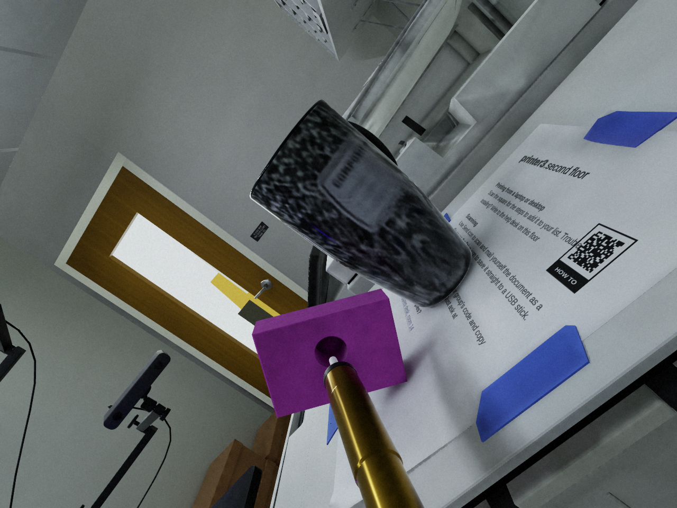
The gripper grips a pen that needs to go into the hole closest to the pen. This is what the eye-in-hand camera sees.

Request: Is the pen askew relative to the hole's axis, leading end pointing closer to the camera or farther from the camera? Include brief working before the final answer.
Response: Leading end at [332, 359]
50 mm back along its center line: [352, 408]
If it were straight, that would be at [342, 406]
The difference has a component of 3.8 px farther from the camera
At about 1.88 px/mm, that's 3.8 / 1.88 = 2.0 mm
Its rear end leans asin(2.0 / 50) = 2° that way, so its leading end points closer to the camera
Final answer: closer
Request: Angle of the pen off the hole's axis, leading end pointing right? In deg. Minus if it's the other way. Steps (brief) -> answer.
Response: Leading end at [332, 359]
50 mm back along its center line: [352, 408]
If it were straight, that would be at [342, 406]
The difference has a component of 10.3 px right
At about 2.08 px/mm, that's 10.3 / 2.08 = 5.0 mm
Its rear end leans asin(5.0 / 50) = 6° that way, so its leading end points left
Final answer: -6
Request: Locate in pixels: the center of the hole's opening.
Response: [331, 351]
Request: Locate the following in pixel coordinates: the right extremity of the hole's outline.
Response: [347, 348]
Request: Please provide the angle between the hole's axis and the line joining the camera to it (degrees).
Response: 25°
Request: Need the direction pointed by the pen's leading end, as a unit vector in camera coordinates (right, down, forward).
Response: [-0.21, -0.19, 0.96]
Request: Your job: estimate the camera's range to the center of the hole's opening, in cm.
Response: 24.6 cm
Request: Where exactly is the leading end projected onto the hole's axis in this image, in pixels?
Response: [332, 359]
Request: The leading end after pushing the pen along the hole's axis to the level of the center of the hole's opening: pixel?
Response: [331, 352]
